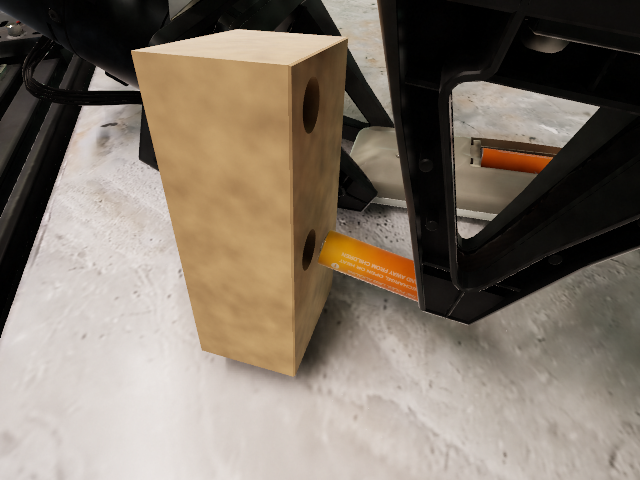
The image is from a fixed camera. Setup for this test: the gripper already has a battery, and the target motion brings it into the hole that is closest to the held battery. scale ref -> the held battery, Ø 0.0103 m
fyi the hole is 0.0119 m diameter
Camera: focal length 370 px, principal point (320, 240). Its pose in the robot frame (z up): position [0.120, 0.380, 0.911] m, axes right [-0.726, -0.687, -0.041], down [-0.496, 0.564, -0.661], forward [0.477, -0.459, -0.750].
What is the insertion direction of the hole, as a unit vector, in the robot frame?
[0.89, 0.45, 0.00]
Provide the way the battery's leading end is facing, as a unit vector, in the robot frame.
[0.88, 0.41, 0.22]
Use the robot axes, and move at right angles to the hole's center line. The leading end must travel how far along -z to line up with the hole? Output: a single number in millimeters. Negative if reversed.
0
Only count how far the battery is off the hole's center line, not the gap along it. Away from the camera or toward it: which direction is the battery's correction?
Toward the camera.
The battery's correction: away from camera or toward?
Toward the camera.
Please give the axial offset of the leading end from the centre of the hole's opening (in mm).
3
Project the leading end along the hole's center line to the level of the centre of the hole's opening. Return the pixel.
(312, 243)
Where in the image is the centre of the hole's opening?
(309, 249)
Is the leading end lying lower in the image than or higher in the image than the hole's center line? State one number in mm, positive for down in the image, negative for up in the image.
-2
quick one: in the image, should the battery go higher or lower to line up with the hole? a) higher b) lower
b
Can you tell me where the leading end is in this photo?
(322, 245)
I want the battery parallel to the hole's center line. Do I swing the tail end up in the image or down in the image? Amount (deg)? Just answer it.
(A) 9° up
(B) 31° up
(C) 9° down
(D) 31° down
A
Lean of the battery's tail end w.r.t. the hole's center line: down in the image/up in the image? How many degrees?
9° down
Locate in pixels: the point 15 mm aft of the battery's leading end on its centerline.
(371, 264)
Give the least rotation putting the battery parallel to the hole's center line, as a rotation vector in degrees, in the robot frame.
[-6, 11, 2]
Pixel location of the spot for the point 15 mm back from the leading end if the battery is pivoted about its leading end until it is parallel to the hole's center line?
(374, 256)
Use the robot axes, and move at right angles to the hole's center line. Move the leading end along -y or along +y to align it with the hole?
+y
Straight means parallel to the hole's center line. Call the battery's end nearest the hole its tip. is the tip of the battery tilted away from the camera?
no
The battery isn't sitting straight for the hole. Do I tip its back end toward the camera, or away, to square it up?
Toward
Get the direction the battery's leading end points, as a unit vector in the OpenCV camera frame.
[-0.93, -0.35, 0.07]
